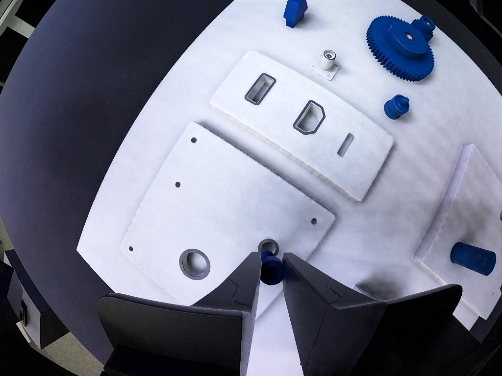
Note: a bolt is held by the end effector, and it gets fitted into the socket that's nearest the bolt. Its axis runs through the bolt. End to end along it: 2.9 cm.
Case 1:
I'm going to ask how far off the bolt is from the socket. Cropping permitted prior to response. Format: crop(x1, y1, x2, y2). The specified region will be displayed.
crop(230, 210, 330, 310)
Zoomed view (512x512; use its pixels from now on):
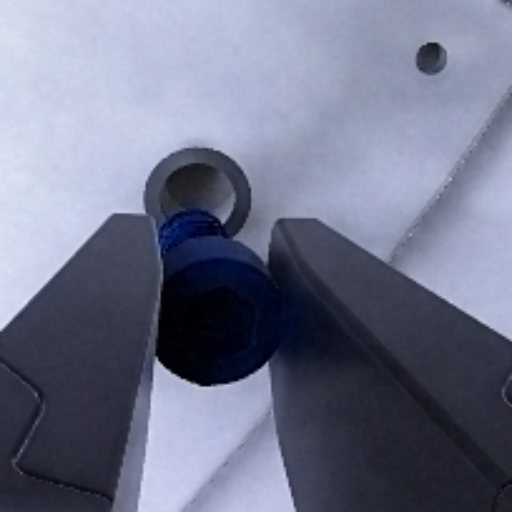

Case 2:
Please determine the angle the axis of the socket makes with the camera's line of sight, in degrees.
15.3°

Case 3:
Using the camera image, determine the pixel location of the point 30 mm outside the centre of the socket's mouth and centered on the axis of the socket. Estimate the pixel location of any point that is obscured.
[186, 283]

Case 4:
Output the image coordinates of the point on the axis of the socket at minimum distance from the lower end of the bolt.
[196, 210]

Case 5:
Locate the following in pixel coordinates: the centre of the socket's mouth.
[197, 199]

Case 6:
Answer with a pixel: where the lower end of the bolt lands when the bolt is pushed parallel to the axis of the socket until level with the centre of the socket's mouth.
[193, 229]

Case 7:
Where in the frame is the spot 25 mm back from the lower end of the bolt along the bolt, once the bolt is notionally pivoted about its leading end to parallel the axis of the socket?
[181, 320]

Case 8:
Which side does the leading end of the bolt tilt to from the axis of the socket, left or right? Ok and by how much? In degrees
Left, 6.4°

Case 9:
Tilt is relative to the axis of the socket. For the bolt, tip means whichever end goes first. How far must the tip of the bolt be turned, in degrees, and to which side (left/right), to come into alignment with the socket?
6.4 degrees, right

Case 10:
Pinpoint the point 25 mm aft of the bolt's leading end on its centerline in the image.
[212, 311]

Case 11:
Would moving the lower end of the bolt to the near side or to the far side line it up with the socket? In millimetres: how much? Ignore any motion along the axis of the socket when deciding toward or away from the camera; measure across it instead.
Near side, 4 mm

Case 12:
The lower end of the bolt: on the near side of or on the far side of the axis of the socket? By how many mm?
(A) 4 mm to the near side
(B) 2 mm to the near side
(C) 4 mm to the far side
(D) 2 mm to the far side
C

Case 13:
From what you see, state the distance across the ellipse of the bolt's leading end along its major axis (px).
71 px

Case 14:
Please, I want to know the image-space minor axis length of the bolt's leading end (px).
67 px

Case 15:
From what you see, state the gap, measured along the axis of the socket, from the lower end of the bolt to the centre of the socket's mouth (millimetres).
5 mm

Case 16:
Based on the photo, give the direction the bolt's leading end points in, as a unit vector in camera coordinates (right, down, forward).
[-0.01, 0.05, 1.00]

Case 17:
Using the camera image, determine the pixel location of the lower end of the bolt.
[191, 241]

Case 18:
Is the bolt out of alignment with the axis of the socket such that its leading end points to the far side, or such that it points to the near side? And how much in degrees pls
Far side, 2.7°
